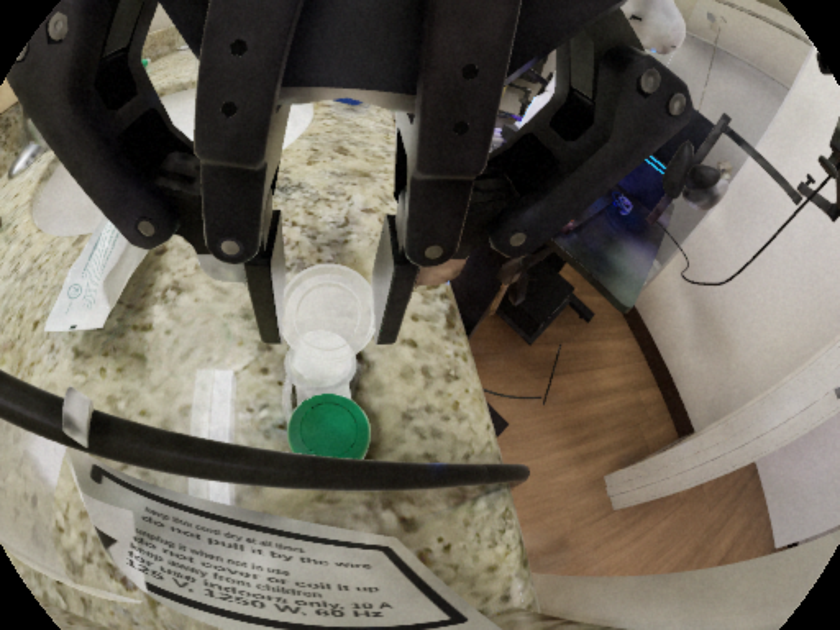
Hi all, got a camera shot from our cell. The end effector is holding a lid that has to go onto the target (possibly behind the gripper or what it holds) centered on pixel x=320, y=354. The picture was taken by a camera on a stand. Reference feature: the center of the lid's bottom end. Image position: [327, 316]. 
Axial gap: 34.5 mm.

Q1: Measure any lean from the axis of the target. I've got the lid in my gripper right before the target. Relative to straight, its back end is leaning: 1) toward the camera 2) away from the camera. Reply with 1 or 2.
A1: 1

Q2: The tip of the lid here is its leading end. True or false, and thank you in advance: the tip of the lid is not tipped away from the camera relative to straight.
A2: False

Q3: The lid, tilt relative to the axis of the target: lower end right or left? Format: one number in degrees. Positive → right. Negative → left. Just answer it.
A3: 0

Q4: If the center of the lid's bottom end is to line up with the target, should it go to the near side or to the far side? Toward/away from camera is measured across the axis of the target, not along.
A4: Far side

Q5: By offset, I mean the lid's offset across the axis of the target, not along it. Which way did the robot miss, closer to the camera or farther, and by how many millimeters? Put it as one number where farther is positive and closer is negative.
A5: -5.0 mm
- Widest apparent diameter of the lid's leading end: 92 px
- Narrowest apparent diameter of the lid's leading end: 91 px
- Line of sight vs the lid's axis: 15°
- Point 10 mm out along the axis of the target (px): [320, 342]
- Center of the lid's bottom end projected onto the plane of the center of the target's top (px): [326, 365]
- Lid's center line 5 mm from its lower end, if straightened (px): [328, 307]
